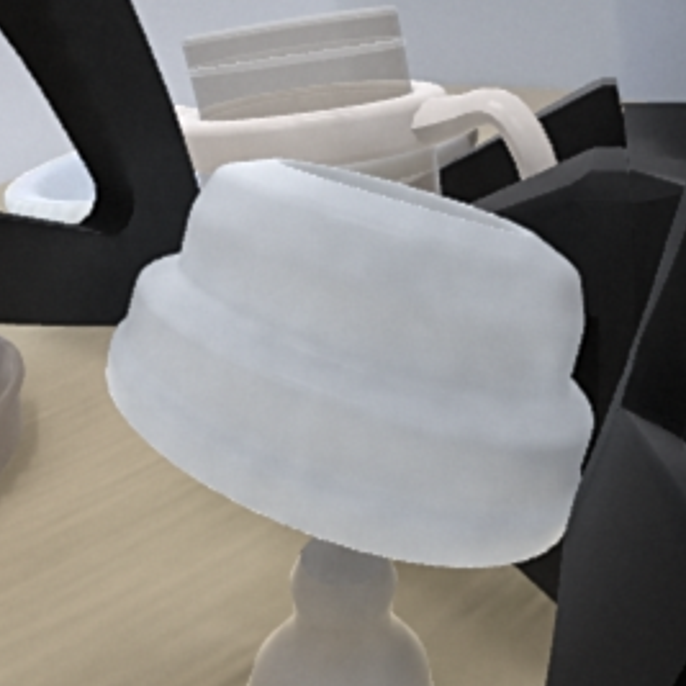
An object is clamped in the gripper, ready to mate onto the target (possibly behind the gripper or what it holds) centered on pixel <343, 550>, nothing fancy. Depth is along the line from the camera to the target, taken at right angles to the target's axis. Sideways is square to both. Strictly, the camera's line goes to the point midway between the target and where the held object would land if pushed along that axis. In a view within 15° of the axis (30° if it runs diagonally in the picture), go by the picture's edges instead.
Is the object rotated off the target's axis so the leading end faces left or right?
left
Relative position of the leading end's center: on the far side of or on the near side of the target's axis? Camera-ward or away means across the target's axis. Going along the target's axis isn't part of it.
far side
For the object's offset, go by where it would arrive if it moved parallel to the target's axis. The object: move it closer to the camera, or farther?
Closer
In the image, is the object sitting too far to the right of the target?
Yes
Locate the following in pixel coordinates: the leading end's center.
[346, 417]
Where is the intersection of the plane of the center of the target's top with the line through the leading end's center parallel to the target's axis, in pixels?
[349, 516]
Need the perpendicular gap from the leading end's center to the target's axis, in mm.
6.1
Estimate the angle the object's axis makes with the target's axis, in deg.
21
